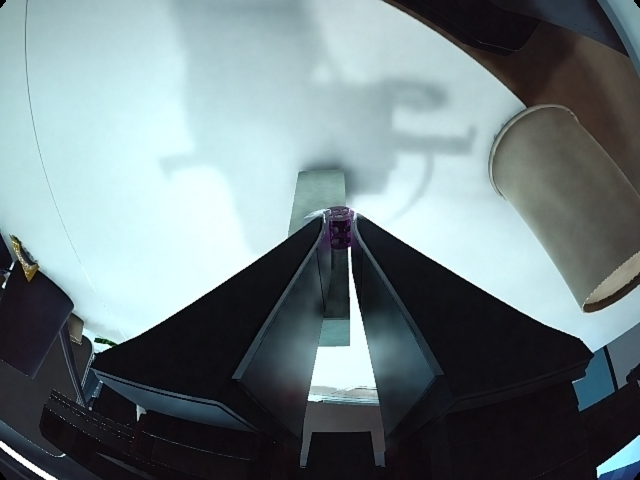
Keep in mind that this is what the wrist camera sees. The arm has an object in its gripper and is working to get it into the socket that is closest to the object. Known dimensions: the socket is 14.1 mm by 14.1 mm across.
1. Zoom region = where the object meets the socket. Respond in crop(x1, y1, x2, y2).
crop(280, 160, 440, 320)
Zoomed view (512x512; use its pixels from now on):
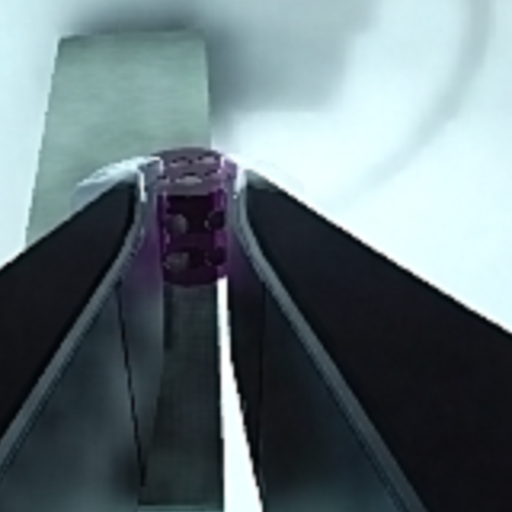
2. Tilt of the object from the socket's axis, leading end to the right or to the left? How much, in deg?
left, 1°
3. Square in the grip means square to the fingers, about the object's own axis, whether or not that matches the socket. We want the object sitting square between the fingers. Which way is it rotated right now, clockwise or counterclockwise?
Right now it's rotated counterclockwise, by 10°.
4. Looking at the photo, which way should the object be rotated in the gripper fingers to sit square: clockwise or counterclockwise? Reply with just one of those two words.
clockwise
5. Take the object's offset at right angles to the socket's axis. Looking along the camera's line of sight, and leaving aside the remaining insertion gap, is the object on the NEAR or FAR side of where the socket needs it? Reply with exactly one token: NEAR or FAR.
FAR
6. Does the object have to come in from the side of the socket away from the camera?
Yes
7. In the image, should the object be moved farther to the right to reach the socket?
No
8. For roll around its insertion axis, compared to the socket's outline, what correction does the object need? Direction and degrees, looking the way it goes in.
Clockwise 11°
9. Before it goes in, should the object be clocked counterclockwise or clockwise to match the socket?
clockwise
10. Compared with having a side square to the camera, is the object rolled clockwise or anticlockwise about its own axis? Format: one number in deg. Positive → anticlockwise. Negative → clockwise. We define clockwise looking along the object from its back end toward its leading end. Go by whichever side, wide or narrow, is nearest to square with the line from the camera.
9
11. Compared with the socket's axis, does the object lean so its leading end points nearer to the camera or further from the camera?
nearer
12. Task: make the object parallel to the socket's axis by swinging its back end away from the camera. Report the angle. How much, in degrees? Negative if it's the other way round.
-14
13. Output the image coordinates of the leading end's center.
(189, 258)
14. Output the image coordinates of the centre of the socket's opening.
(116, 305)
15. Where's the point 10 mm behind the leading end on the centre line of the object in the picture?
(186, 184)
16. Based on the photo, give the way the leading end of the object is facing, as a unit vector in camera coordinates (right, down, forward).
[0.07, 0.84, 0.54]
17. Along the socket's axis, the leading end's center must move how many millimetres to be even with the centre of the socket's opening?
5 mm
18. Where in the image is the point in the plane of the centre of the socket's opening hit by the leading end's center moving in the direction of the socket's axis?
(191, 284)
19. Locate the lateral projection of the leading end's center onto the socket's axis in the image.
(112, 279)
